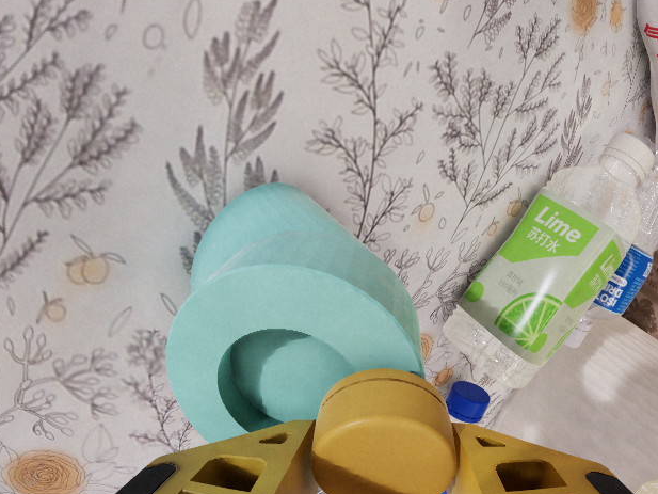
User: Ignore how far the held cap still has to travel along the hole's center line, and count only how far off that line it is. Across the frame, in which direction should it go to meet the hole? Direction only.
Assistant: left
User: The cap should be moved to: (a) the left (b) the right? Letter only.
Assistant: a
